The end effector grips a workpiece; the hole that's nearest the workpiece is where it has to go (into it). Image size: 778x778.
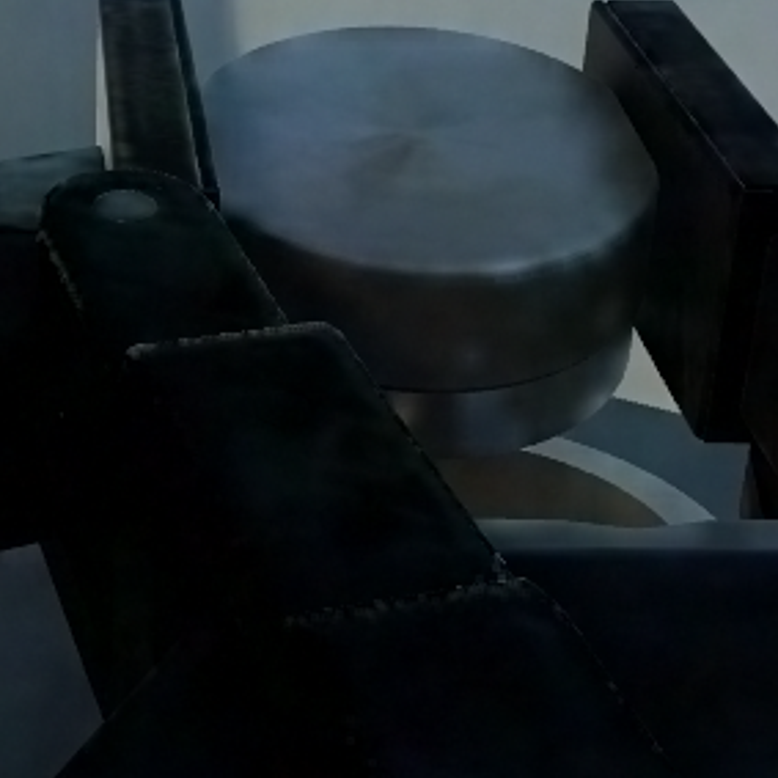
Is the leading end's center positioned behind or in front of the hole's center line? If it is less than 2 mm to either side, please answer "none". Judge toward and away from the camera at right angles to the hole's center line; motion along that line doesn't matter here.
In front

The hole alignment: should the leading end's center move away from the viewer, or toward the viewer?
Away

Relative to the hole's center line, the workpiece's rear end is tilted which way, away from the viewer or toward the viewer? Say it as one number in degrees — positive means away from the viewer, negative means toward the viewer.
-14

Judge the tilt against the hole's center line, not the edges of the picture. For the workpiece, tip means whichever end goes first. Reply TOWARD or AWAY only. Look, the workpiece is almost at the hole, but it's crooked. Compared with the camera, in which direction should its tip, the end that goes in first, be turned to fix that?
TOWARD

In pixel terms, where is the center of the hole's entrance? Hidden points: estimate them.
(454, 537)

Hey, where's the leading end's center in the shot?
(402, 312)

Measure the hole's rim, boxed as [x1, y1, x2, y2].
[225, 434, 694, 667]

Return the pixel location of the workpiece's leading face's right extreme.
(630, 336)

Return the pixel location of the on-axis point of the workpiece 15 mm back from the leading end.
(411, 162)

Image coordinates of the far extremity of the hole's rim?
(457, 437)

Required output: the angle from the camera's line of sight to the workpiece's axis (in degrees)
54 deg

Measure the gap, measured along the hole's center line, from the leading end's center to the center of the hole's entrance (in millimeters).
22.0 mm

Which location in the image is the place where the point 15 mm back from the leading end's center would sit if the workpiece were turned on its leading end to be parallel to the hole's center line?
(412, 144)

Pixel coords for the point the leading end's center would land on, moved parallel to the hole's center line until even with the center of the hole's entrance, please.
(387, 547)
